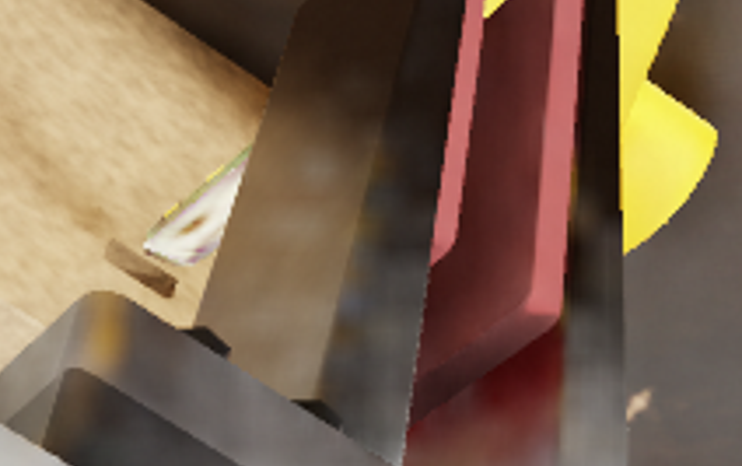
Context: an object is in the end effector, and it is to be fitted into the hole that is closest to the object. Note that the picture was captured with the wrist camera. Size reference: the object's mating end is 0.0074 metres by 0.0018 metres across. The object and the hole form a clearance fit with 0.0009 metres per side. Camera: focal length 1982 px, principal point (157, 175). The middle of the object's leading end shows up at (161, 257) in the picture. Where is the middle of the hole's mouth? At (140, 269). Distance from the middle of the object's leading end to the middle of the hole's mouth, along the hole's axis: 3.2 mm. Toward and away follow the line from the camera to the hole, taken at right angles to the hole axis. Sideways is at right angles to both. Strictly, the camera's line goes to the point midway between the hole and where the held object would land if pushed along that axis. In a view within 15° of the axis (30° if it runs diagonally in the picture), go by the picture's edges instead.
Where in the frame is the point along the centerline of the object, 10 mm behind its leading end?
(213, 215)

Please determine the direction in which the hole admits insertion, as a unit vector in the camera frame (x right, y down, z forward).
[-0.55, 0.52, 0.65]

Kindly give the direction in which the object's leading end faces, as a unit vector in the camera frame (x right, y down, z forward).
[-0.53, 0.46, 0.71]

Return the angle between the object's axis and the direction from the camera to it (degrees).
43°

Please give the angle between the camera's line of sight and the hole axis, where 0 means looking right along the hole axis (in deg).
47°

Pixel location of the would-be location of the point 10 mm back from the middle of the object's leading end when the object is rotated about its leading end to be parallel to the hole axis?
(215, 209)

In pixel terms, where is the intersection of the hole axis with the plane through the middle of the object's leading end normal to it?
(157, 254)

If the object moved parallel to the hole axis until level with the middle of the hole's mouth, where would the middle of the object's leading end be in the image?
(145, 272)

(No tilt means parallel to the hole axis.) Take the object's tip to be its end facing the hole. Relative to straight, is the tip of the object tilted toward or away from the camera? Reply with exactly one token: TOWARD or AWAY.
AWAY

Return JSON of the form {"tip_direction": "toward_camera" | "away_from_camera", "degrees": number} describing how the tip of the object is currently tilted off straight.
{"tip_direction": "away_from_camera", "degrees": 4}

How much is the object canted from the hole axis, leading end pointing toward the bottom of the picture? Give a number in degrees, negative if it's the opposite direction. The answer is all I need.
-2

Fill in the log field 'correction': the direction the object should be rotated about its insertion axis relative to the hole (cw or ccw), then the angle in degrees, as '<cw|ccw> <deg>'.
cw 13

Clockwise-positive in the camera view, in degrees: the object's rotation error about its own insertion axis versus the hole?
-13°

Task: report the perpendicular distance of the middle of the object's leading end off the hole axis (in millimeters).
1 mm
